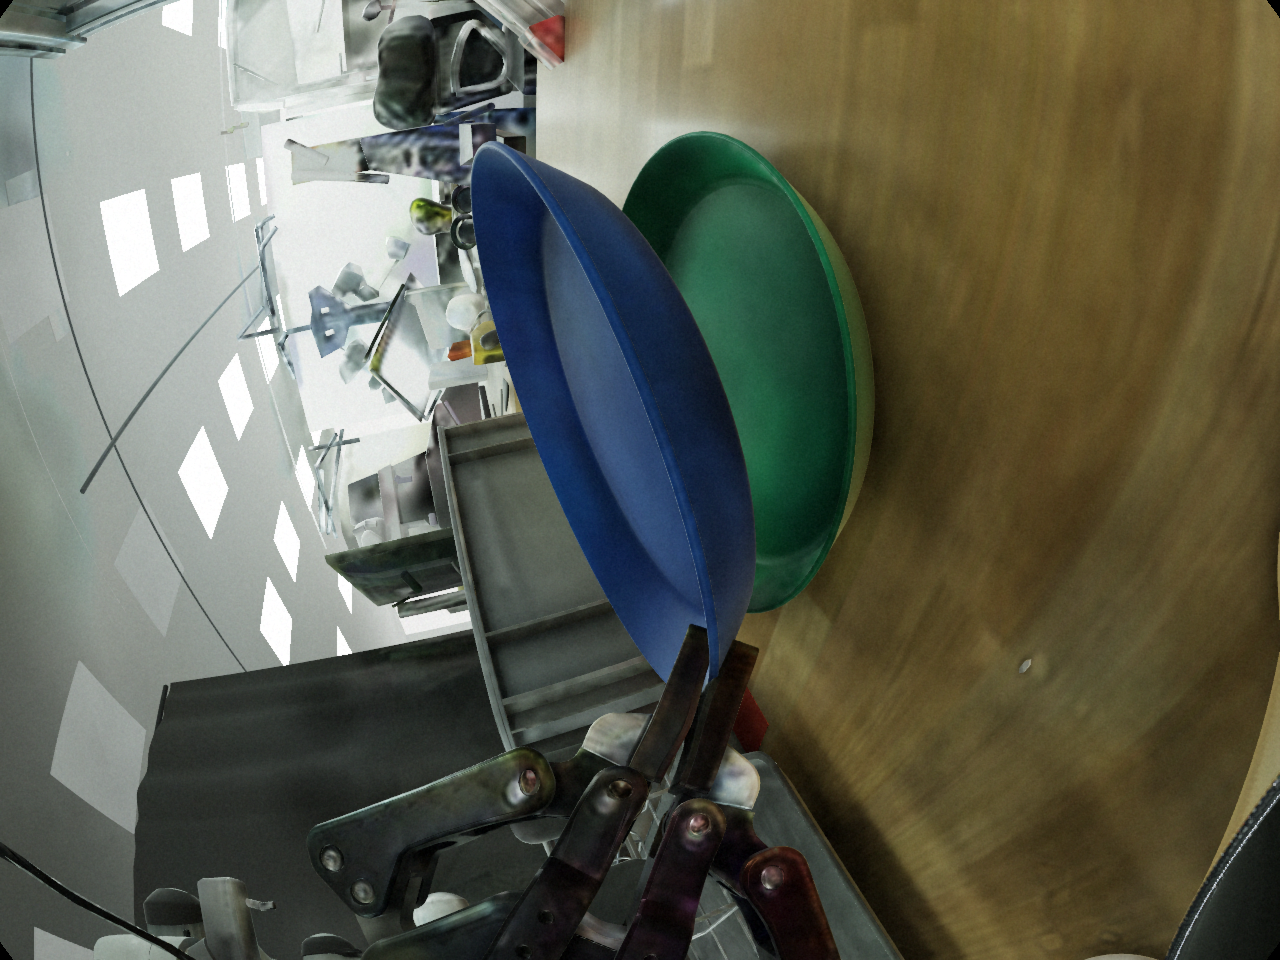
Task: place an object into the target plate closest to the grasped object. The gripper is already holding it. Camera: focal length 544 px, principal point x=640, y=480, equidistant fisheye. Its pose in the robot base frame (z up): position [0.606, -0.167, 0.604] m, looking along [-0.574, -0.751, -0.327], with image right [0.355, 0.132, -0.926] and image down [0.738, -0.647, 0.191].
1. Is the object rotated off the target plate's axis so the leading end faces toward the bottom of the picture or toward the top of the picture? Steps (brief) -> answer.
Leading end at x=627, y=411
20 mm back along its center line: x=572, y=433
If it were straight, that would be at x=569, y=420
The difference has a component of 12.5 px toward the bottom of the picture
At about 3.1 px/mm, that's 12.5 / 3.1 = 4.0 mm
Its back end leans asin(4.0 / 20) = 12° that way, so its leading end points toward the top of the picture
=> Up

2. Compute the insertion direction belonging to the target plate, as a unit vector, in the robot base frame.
[0.00, 0.00, -1.00]

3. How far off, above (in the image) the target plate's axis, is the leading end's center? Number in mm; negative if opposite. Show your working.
Leading end at x=627, y=411, target plate at x=685, y=377
Gap along the axis ≈ 32.0 mm
Pushed straight in, it lands at x=712, y=398
Its miss has a component of 24.1 px toward the bottom of the picture
Scale that way ≈ 2.7 px/mm
Offset = 24.1 / 2.7 = 8.9 mm
=> -8.9

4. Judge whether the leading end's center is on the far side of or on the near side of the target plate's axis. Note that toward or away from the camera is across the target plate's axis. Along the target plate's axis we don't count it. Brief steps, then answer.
Leading end at x=627, y=411, target plate at x=685, y=377
Gap along the axis ≈ 32.0 mm
Pushed straight in, it lands at x=712, y=398
Its miss has a component of 23.8 px to the near side
Scale that way ≈ 1.22 px/mm
Offset = 23.8 / 1.22 = 19.5 mm
=> Near side

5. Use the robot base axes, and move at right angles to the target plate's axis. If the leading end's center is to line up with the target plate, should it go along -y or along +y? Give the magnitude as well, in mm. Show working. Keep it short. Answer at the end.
Move toward the bottom of the picture ≈ -8.9 mm, along [0.69, -0.73, 0.00]
Move to the far side ≈ 19.5 mm, along [-0.73, -0.69, 0.00]
y: -8.9 × -0.73 + 19.5 × -0.69 = -7.0 mm
=> -y, 7.0 mm

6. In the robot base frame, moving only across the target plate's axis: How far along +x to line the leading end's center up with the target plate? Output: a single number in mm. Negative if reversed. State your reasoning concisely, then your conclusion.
Move toward the bottom of the picture ≈ -8.9 mm, along [0.69, -0.73, 0.00]
Move to the far side ≈ 19.5 mm, along [-0.73, -0.69, 0.00]
x: -8.9 × 0.69 + 19.5 × -0.73 = -20.4 mm
=> -20.4

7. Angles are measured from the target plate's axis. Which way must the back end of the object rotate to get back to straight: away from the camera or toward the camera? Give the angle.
Toward the camera, 3°

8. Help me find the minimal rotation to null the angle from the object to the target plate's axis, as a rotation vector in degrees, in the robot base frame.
[-10, -6, 0]

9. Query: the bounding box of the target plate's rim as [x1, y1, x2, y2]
[608, 137, 846, 608]

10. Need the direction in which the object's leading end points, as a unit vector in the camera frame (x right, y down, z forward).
[0.89, -0.38, 0.25]

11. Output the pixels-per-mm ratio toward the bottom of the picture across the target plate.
2.6

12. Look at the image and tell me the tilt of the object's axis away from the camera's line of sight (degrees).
74°
